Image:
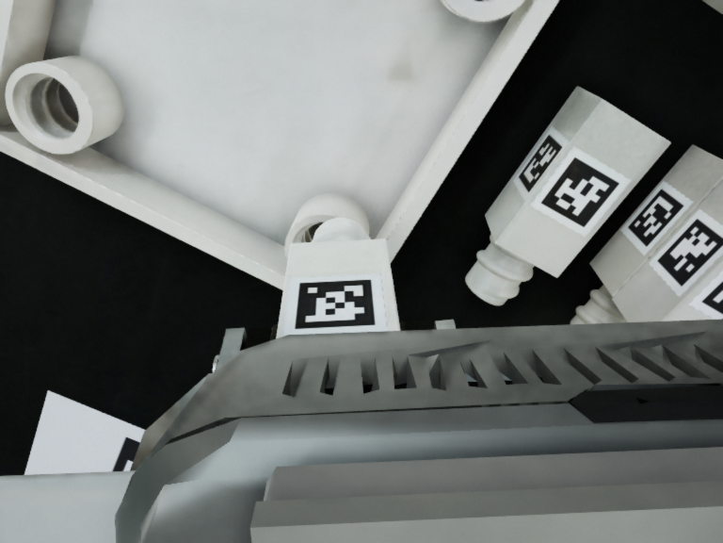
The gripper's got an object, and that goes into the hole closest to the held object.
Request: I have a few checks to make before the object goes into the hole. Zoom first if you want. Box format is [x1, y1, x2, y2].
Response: [210, 150, 490, 430]
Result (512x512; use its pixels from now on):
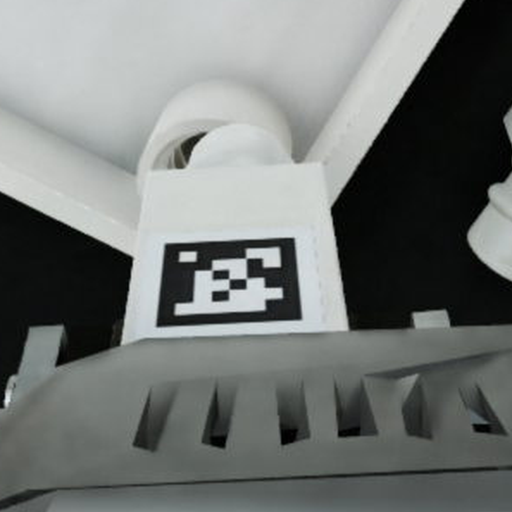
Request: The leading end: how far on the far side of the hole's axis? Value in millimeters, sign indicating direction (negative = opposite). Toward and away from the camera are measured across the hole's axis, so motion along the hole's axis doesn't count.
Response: -11.7
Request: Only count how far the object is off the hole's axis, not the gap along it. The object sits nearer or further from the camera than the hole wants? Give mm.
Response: Nearer, 11.7 mm.
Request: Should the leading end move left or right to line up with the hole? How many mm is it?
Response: 5.5 mm left
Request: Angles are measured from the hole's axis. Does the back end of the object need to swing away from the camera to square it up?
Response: No
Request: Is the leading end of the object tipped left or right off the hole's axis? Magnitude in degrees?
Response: 8° left
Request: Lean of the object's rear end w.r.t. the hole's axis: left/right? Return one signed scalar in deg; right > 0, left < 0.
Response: 8
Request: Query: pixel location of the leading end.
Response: [239, 166]
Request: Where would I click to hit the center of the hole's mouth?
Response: [206, 182]
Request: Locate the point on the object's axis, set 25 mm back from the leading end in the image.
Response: [239, 236]
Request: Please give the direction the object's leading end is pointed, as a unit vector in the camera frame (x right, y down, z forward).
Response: [-0.04, -0.55, 0.83]
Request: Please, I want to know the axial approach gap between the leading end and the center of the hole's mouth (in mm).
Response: 12.0
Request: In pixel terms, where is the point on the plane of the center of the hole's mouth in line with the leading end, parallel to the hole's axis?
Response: [245, 142]
